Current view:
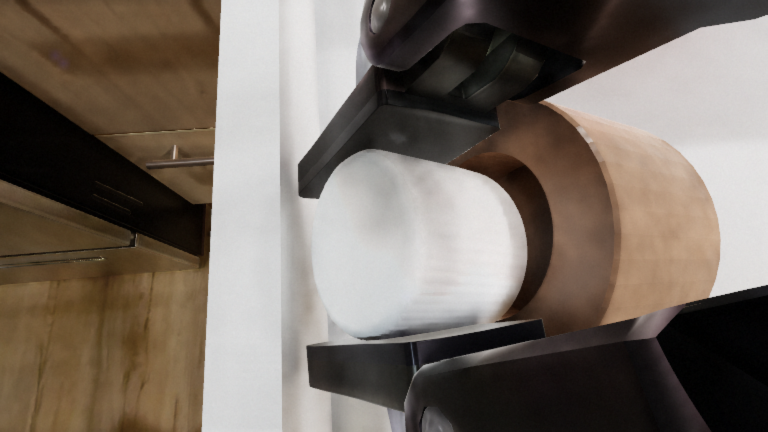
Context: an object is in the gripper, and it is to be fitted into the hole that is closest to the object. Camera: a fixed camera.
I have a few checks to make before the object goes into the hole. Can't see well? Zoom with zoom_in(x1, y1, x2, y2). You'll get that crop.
zoom_in(270, 92, 610, 432)
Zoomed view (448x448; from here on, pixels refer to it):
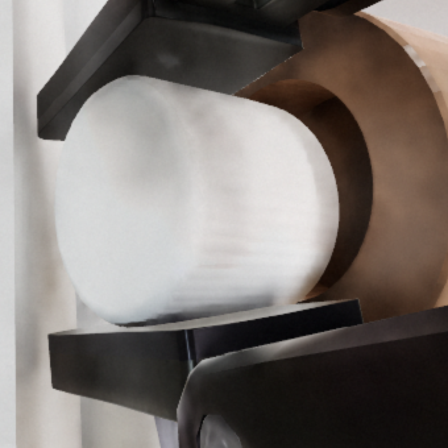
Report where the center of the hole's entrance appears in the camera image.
[275, 188]
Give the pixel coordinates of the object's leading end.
[242, 207]
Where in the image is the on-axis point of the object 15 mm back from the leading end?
[162, 206]
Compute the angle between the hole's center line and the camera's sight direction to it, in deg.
47.5
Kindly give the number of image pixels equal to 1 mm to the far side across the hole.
4.8
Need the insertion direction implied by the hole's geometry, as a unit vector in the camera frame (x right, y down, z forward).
[0.88, 0.06, 0.47]
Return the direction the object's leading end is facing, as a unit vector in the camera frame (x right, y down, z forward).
[0.80, 0.07, 0.60]
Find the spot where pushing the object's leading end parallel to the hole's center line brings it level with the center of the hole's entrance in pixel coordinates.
[261, 207]
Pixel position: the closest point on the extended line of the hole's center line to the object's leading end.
[256, 188]
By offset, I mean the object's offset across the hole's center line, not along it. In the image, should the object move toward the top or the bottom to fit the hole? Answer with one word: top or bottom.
top
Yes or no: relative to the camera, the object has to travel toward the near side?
Yes
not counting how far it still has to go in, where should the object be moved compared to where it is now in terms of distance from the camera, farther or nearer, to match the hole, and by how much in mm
nearer, 3.0 mm
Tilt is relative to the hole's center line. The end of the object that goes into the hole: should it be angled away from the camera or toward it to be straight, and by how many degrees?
Toward the camera, 8.5°
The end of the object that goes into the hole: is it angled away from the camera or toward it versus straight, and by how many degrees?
Away from the camera, 8.5°
